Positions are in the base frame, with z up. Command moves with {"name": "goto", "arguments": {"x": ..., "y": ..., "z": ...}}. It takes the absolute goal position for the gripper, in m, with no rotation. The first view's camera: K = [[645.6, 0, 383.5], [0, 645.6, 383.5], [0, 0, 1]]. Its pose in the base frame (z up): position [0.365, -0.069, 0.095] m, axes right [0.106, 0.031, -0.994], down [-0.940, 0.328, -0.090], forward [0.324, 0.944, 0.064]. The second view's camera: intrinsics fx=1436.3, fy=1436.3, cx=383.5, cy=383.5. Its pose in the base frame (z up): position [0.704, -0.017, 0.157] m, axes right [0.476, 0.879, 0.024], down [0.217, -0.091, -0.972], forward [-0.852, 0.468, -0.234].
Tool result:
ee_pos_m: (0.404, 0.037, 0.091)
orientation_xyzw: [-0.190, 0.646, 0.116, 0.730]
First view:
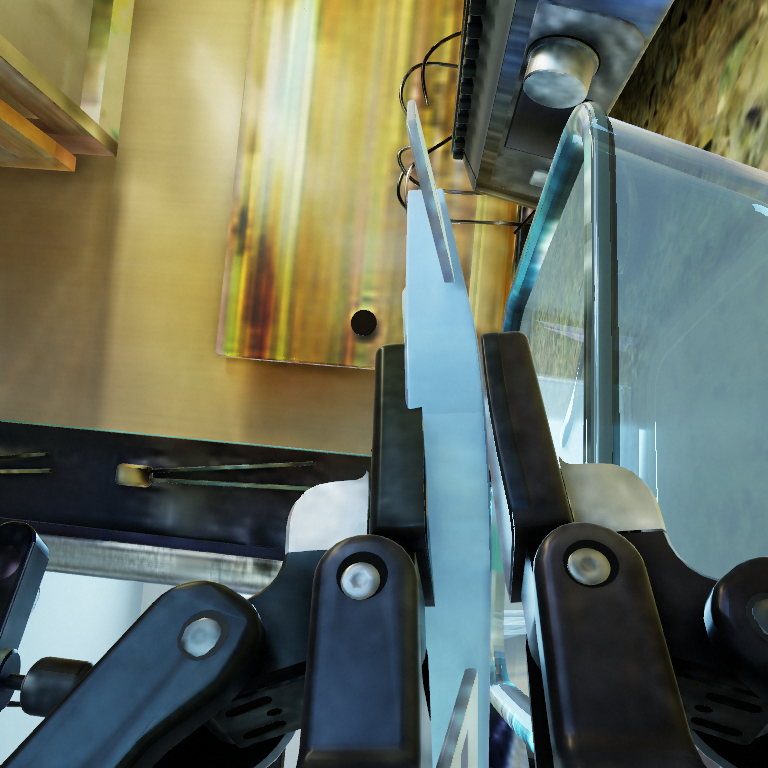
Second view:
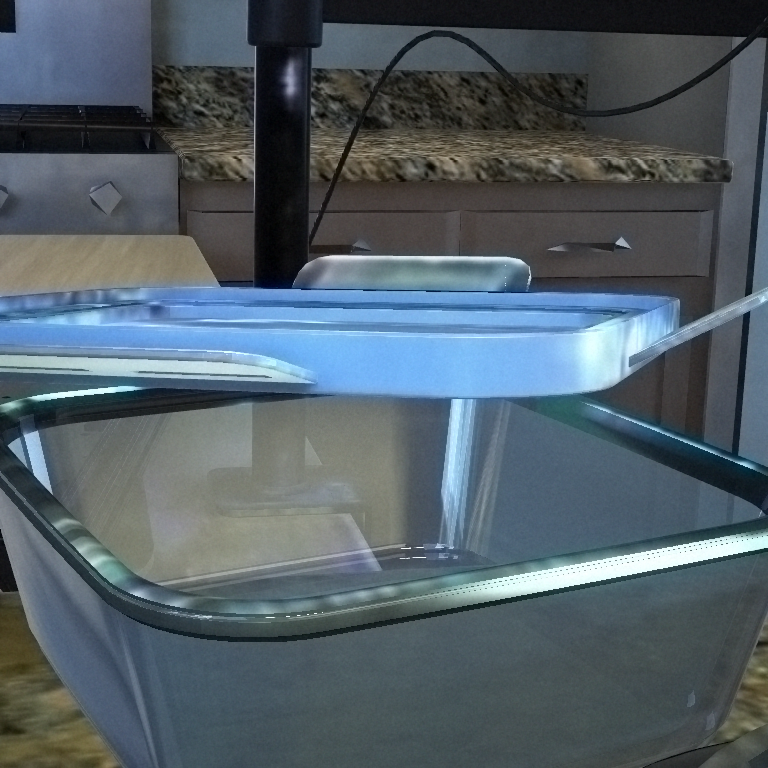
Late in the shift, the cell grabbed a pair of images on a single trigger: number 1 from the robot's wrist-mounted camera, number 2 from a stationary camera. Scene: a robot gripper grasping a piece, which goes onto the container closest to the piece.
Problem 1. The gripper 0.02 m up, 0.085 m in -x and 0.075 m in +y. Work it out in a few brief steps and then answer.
Now at (0.404, 0.037, 0.091)
Move by (-0.085, 0.075, 0.020)
x: 0.404 - 0.085 = 0.319
y: 0.037 + 0.075 = 0.112
z: 0.091 + 0.020 = 0.111
Answer: {"name": "goto", "arguments": {"x": 0.319, "y": 0.112, "z": 0.111}}
